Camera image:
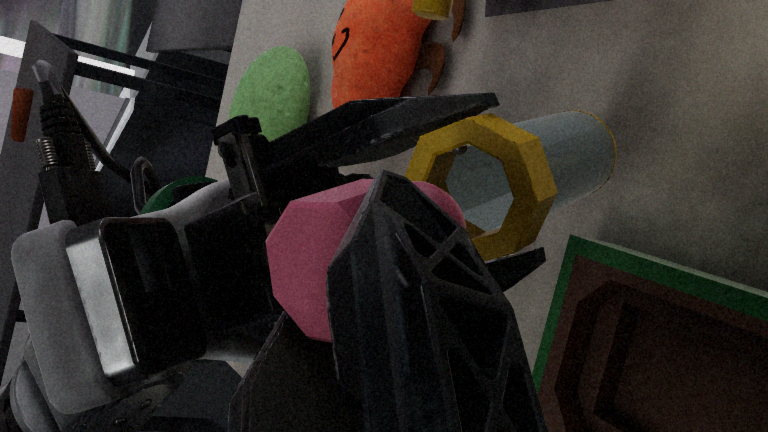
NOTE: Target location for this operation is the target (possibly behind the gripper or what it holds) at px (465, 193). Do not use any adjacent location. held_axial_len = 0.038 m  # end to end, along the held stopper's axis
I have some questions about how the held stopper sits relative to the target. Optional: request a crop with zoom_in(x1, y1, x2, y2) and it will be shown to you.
zoom_in(260, 72, 620, 432)
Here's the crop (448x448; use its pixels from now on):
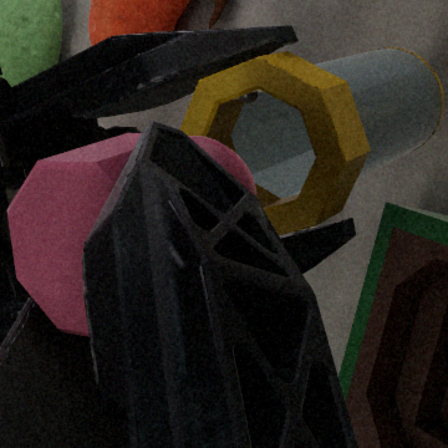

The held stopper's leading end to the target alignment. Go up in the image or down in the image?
up

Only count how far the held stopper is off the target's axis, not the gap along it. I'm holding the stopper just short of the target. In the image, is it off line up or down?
down

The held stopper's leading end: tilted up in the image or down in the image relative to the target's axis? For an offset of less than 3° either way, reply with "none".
none

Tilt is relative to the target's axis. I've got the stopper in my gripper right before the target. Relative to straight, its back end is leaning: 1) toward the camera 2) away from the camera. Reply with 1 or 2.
2

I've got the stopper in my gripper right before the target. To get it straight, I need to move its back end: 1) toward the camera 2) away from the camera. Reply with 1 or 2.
1

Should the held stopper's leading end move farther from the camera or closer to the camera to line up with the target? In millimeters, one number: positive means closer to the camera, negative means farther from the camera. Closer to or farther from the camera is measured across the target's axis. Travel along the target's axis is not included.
-2

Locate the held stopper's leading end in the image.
(212, 192)

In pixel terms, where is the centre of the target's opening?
(256, 151)

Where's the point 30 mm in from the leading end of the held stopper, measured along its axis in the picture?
(106, 237)

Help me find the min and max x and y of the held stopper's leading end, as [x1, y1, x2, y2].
[166, 137, 260, 246]

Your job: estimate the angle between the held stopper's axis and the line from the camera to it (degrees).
36.0°

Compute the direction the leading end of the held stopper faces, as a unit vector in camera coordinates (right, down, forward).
[0.59, -0.22, 0.78]

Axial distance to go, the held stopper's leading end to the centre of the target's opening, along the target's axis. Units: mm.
25 mm

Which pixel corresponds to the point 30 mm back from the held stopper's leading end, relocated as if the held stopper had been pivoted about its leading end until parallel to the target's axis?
(118, 231)

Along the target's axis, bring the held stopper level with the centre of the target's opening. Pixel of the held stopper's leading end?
(272, 167)
